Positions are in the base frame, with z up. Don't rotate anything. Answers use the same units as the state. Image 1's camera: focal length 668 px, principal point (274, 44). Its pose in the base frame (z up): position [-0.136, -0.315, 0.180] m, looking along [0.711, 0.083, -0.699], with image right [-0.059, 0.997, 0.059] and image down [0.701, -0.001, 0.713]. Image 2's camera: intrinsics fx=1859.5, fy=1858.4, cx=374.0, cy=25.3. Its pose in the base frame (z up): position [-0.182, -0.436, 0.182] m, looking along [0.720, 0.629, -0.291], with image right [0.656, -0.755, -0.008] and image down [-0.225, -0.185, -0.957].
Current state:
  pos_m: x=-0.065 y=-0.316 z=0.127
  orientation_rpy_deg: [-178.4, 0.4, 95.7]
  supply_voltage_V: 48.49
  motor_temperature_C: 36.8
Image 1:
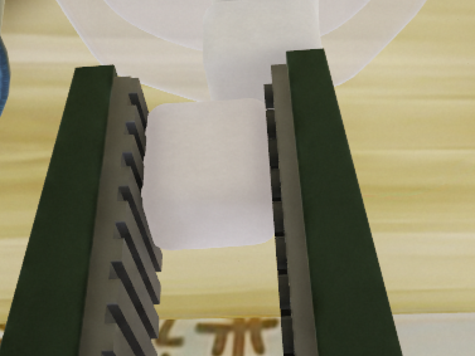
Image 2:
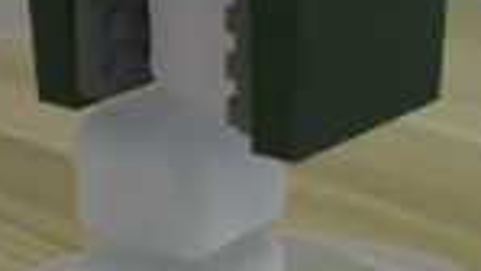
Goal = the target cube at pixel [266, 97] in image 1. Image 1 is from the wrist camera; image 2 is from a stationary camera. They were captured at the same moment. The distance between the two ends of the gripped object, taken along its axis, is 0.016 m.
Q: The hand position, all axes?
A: x=-0.065 y=-0.316 z=0.127
